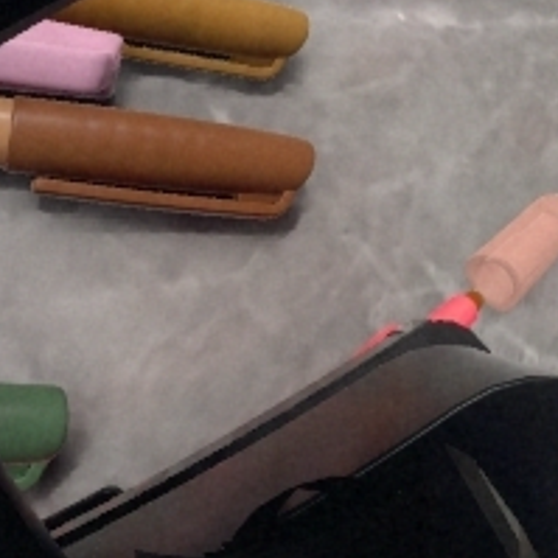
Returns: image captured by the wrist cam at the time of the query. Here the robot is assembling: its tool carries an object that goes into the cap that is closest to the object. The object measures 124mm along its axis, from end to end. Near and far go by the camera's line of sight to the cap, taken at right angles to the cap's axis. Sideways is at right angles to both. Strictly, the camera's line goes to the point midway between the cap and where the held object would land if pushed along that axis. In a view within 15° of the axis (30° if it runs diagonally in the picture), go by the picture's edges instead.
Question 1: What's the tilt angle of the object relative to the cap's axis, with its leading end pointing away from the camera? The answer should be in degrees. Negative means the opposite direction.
4
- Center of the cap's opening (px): (493, 282)
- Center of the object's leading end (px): (481, 294)
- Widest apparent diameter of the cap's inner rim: 45 px
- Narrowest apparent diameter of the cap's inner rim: 32 px
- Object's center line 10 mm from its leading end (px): (458, 316)
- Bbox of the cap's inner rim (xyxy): [474, 262, 512, 301]
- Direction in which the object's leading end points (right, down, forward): [0.68, -0.39, 0.62]
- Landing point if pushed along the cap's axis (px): (497, 279)
